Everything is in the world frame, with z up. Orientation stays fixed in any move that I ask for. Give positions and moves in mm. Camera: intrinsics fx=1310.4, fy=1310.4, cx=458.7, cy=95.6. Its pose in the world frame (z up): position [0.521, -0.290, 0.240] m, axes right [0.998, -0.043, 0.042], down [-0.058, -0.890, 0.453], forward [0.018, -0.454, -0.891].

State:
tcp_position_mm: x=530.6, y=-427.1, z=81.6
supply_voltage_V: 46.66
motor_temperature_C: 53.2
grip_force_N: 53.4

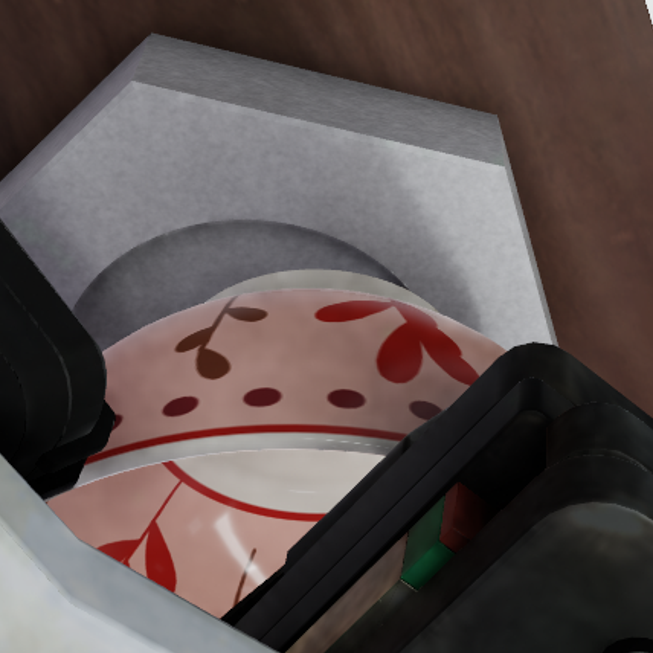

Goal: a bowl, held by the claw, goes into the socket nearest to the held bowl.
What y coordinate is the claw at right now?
-427.1
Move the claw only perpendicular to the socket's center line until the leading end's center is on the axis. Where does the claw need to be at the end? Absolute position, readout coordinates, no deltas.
x=514.5, y=-441.5, z=81.6
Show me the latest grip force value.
53.4 N
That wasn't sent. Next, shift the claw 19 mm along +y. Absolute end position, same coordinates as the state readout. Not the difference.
x=530.6, y=-408.1, z=81.6
